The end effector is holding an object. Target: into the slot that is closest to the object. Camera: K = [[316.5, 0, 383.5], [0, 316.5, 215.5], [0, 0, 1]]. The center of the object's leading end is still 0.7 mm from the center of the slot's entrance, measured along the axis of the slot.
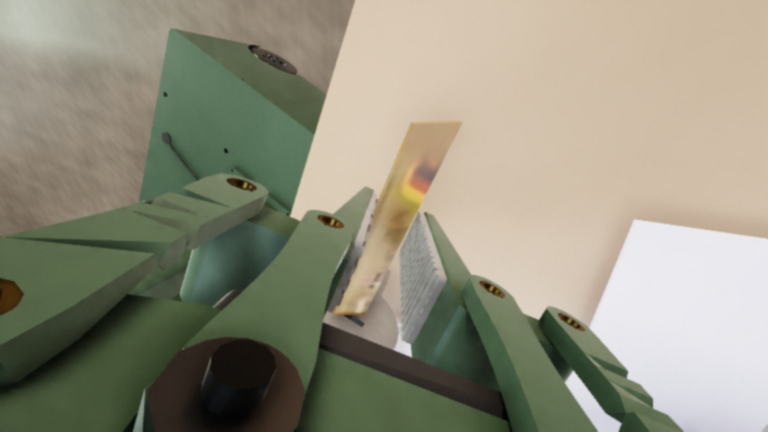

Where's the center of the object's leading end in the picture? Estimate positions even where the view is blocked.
[347, 313]
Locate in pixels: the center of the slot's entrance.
[347, 315]
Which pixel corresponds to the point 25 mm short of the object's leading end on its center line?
[364, 277]
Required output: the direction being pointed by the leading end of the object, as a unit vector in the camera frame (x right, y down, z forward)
[-0.38, 0.85, 0.36]
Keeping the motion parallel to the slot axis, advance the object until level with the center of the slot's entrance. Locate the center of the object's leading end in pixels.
[347, 314]
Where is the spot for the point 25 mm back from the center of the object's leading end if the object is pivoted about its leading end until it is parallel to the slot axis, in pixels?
[364, 280]
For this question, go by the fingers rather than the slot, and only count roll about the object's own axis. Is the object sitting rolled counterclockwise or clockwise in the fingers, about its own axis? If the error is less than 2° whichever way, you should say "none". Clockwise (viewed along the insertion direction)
counterclockwise
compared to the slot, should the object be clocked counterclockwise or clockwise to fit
clockwise
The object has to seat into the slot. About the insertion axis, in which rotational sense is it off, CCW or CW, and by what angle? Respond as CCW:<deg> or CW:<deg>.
CCW:41
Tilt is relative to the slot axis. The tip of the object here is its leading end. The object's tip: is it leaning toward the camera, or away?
toward
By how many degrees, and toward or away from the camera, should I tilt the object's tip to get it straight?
6 degrees, away from the camera.
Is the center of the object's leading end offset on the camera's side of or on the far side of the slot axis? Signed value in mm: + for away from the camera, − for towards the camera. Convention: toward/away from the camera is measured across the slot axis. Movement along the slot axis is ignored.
0
